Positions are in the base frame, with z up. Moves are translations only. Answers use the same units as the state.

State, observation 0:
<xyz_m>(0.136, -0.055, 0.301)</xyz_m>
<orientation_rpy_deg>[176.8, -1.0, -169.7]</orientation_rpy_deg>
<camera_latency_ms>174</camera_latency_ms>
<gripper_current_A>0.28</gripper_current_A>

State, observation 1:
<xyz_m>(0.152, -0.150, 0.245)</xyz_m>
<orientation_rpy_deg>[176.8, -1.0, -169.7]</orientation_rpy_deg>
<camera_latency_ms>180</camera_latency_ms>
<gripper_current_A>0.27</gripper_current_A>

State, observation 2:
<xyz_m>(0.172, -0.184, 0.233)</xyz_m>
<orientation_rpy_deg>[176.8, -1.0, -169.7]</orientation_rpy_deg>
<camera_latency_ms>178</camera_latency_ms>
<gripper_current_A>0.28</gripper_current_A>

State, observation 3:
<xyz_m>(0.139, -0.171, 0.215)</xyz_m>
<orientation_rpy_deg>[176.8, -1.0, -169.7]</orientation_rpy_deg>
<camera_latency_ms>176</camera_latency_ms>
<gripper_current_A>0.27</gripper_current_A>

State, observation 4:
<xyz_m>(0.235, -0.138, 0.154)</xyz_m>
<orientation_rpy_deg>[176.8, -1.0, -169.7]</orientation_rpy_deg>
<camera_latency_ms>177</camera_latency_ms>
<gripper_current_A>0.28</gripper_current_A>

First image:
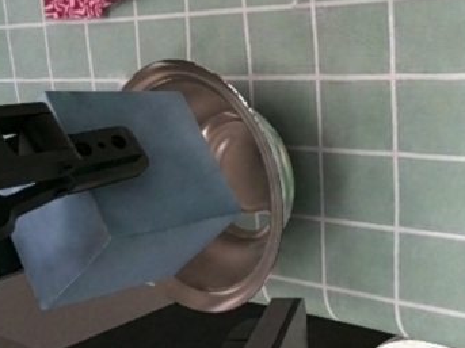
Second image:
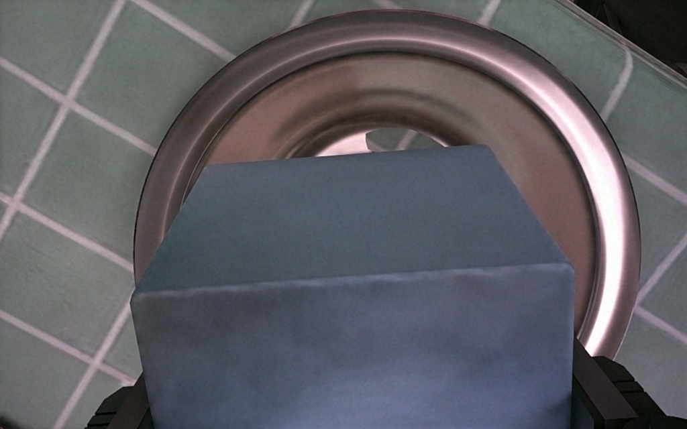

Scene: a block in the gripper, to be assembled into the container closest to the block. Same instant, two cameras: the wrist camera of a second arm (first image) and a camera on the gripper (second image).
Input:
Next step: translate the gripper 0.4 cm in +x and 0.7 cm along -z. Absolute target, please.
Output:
(0.239, -0.138, 0.147)

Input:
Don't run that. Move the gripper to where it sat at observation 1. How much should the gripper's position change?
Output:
(-0.083, -0.012, 0.091)
